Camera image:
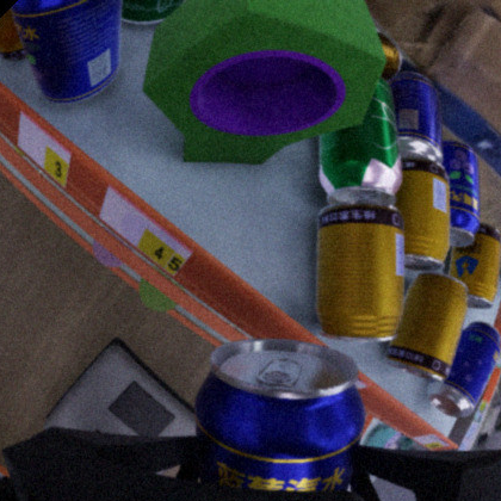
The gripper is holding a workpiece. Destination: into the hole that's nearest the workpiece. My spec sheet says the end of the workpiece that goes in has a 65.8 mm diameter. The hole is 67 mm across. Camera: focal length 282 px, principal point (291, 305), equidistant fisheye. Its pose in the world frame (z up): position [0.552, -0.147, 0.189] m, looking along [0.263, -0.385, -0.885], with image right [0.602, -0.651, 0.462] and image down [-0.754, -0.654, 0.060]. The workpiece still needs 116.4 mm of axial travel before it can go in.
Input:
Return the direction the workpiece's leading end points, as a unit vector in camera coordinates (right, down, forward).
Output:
[0.09, -0.99, -0.14]

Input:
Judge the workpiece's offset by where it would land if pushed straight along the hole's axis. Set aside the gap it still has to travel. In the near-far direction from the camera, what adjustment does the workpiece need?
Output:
Move it farther from the camera.

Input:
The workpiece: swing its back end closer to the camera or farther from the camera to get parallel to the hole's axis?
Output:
Closer

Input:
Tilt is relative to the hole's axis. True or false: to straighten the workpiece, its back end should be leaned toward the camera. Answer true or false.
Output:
true

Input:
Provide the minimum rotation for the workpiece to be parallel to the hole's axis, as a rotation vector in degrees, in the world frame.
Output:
[-5, 4, 8]

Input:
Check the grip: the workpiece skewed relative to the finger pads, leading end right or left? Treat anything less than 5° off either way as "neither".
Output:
neither

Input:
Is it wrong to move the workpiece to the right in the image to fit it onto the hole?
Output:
No

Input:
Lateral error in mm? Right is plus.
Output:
-1 mm

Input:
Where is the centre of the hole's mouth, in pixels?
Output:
(267, 101)

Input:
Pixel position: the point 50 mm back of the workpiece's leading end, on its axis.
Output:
(275, 463)

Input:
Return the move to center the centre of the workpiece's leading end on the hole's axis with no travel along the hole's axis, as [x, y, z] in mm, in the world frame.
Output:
[8.1, -7.3, -19.6]

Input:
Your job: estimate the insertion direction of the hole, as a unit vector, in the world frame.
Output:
[0.67, 0.74, 0.00]

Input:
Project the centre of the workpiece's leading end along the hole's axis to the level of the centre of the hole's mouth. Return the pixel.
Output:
(262, 73)

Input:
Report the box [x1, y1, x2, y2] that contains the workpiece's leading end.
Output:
[209, 337, 359, 390]

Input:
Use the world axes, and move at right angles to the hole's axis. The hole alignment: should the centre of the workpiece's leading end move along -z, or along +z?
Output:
-z

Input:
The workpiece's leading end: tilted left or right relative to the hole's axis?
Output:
Right

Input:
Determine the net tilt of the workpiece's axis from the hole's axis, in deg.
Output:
10°
